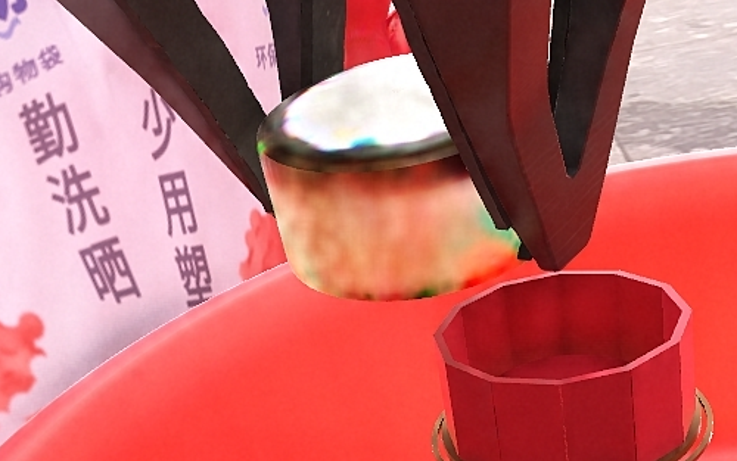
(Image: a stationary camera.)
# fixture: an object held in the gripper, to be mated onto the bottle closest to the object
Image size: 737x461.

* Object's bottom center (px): (422, 233)
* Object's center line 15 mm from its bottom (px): (407, 148)
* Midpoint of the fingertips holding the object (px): (426, 228)
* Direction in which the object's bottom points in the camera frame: [0.21, 0.79, 0.57]
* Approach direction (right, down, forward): [0.18, 0.84, 0.51]
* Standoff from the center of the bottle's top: 12.5 mm
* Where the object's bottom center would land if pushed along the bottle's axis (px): (432, 301)
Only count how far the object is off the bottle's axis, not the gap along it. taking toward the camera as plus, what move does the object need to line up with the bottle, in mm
+14.5 mm
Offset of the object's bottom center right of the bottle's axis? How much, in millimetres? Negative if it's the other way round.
-20.1
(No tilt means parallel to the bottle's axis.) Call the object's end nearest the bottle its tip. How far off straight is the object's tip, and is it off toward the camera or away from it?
4°, away from the camera
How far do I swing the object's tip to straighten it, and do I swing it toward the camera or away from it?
4°, toward the camera
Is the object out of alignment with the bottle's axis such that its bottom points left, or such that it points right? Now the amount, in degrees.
1 deg right
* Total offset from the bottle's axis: 24.8 mm
